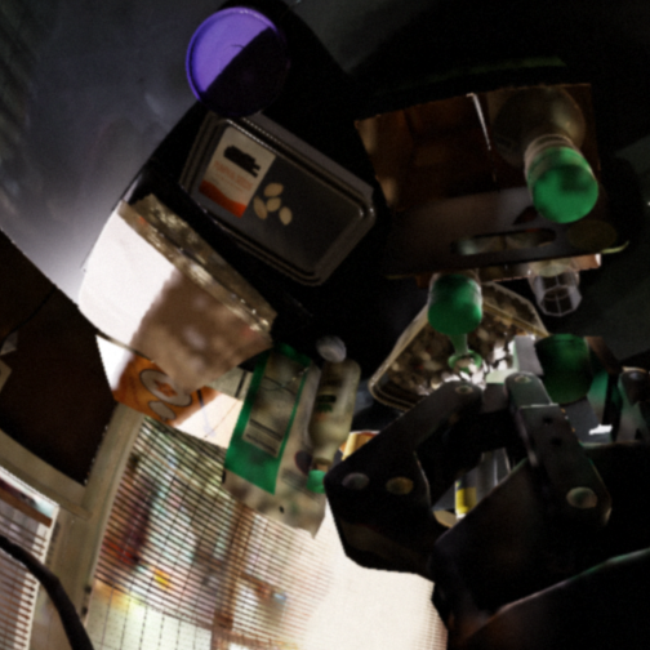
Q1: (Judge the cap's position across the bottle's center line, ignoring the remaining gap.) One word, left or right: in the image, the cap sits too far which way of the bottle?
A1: left
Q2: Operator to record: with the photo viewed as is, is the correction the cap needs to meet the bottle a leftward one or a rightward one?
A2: Rightward
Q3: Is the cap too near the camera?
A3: No
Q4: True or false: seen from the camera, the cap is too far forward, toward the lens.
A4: False
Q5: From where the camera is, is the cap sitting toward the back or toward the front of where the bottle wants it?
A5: back
